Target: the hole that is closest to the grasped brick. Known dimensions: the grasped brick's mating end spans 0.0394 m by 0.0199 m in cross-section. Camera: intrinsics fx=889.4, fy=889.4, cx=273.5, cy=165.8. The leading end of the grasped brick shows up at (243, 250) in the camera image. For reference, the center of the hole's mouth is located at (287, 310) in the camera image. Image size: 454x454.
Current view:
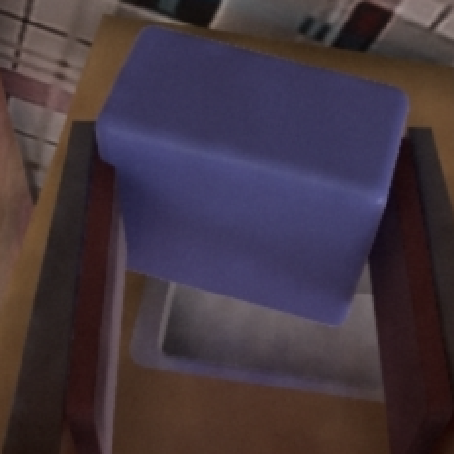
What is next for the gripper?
Tilt the grasped brick's rear end 3° to the far side, pivoting on its leading end. Twist it 8° counterclockwise, as seen from its rear end. Shift the grasped brick 9 mm right. Then push it straight in.
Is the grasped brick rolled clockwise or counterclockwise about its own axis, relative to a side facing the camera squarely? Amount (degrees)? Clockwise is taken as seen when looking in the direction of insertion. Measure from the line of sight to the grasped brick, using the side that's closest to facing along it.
11° clockwise
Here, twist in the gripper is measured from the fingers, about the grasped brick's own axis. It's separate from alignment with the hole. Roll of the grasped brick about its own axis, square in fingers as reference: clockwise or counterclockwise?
Clockwise
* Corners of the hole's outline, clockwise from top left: (180, 236), (408, 270), (404, 391), (154, 354)
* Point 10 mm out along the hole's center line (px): (293, 283)
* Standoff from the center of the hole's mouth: 18 mm
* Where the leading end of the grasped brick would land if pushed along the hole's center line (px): (237, 302)
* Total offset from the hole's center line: 9 mm
